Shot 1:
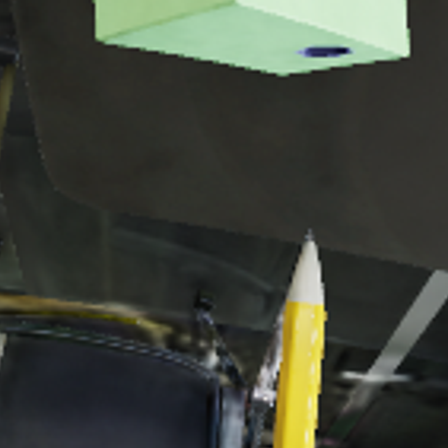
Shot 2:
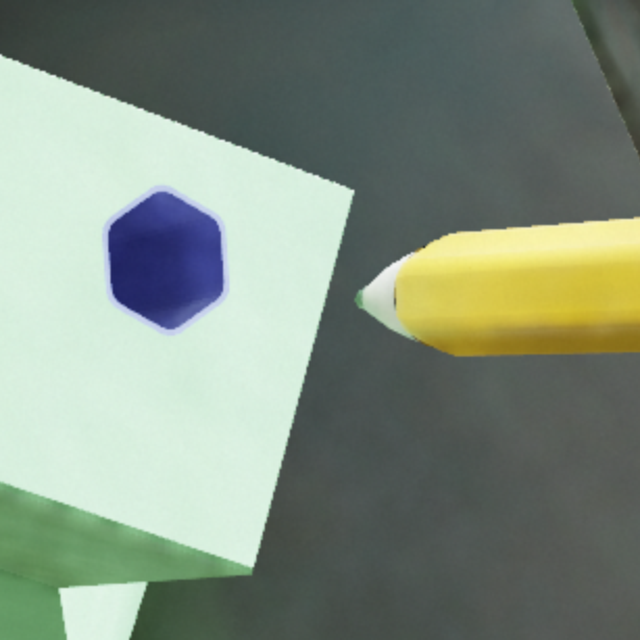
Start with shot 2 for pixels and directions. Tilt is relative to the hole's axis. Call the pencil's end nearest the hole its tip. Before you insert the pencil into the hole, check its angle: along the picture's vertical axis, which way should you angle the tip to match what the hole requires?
Down
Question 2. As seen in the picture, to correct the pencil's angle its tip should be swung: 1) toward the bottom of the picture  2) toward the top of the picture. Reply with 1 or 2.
1
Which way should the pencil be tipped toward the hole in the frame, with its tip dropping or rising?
dropping
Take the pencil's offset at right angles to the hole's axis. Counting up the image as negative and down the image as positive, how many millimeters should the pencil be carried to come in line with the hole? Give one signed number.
-5.2 mm
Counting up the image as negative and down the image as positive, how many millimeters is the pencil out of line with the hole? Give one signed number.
+5.2 mm
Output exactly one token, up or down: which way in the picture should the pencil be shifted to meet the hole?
up
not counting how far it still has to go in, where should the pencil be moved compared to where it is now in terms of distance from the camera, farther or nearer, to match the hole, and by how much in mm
farther, 1.8 mm
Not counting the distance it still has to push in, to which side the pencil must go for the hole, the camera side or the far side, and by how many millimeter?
To the far side, 1.8 mm.
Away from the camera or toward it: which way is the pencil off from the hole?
toward
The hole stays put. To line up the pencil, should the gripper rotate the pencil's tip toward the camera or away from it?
Rotate the tip 5° toward the camera.
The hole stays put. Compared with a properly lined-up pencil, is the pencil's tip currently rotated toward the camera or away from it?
The tip is rotated 5° away from the camera.
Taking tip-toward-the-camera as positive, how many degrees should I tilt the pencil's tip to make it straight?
5 degrees
